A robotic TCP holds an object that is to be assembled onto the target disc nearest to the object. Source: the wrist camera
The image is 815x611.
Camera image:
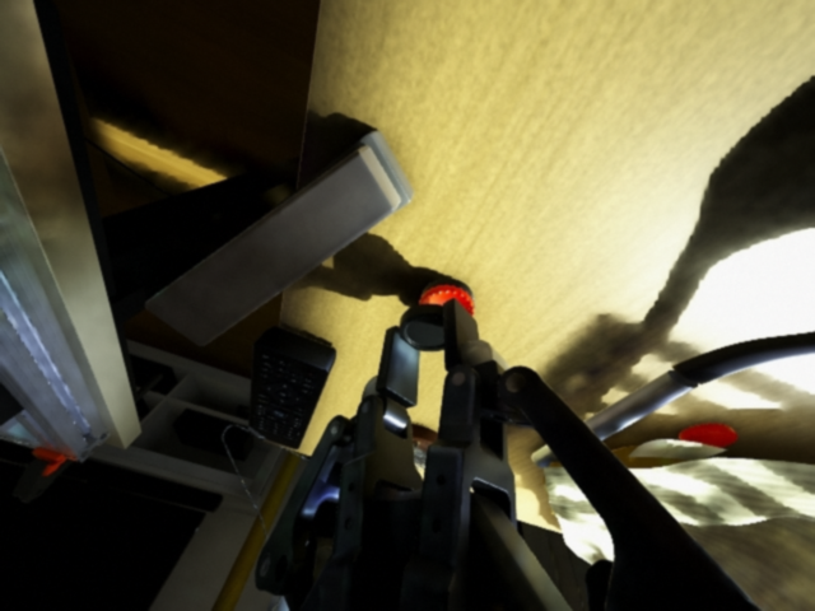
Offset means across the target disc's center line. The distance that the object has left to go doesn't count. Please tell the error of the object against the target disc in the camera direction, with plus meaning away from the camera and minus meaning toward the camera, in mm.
-3 mm
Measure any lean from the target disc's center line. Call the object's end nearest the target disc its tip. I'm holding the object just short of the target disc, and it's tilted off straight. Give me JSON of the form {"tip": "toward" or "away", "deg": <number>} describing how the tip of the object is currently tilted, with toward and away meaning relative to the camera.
{"tip": "toward", "deg": 8}
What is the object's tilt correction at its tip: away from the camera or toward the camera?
The tip needs 8° away from the camera.
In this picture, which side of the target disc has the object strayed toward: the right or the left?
It has strayed toward the left.
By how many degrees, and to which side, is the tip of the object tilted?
3° to the left
